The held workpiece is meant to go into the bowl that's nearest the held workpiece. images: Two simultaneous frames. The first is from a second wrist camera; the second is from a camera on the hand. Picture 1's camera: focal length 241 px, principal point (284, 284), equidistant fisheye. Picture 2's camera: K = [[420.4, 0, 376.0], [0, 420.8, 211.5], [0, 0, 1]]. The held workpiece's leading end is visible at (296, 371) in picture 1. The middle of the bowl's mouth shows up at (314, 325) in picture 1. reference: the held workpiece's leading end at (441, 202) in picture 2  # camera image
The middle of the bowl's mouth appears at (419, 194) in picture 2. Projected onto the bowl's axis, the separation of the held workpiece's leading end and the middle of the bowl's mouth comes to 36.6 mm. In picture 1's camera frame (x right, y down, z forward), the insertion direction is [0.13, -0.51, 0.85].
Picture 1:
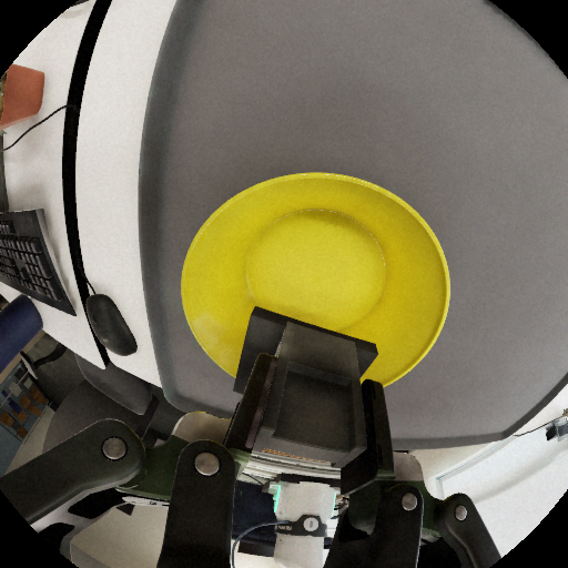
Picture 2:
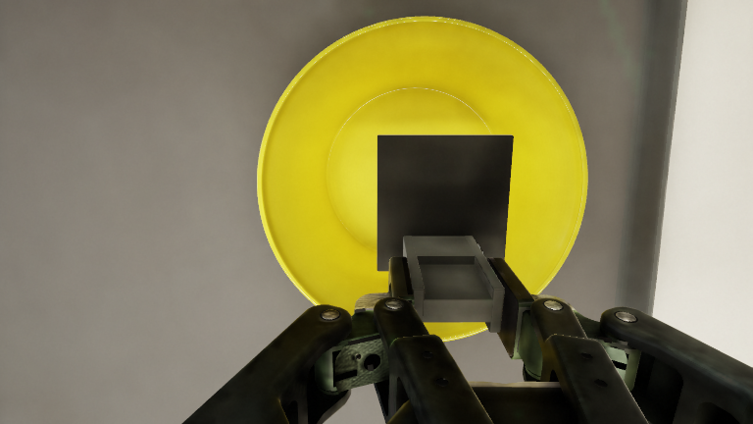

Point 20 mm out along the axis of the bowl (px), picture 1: (313, 348)
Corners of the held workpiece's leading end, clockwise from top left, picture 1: (255, 305), (376, 343), (326, 414), (233, 388)
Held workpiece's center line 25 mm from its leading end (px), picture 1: (290, 410)
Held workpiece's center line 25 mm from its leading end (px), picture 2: (450, 221)
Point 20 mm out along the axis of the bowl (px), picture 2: (422, 201)
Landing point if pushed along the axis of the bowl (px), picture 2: (433, 189)
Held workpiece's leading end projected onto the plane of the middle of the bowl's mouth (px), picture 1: (301, 325)
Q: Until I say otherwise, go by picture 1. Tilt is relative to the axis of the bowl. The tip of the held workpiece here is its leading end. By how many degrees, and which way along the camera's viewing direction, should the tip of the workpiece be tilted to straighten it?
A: 6° toward the camera
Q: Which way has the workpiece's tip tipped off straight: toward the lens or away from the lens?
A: Away from the lens, by 6°.
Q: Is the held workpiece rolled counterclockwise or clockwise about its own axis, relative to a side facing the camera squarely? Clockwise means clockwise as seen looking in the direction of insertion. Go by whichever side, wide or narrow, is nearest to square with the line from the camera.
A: Clockwise
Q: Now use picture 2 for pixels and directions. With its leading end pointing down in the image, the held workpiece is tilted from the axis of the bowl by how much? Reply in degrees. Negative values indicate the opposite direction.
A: -5
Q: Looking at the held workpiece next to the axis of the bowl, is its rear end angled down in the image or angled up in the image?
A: Down
